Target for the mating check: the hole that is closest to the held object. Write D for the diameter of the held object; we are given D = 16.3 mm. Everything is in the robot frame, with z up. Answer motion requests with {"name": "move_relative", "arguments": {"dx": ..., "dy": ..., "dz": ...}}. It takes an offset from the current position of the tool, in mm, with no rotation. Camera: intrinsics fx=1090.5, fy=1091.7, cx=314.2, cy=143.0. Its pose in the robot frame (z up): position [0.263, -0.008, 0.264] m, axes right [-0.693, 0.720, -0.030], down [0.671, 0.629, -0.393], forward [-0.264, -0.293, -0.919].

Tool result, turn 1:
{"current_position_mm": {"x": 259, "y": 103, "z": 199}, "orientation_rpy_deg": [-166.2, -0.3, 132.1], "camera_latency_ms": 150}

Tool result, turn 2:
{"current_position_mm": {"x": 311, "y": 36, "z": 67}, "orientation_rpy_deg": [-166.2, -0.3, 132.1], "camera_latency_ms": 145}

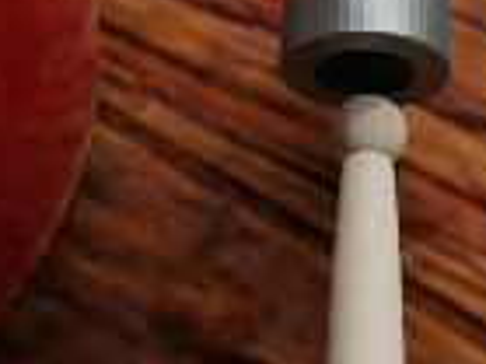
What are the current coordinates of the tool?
{"x": 311, "y": 36, "z": 67}
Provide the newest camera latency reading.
145 ms
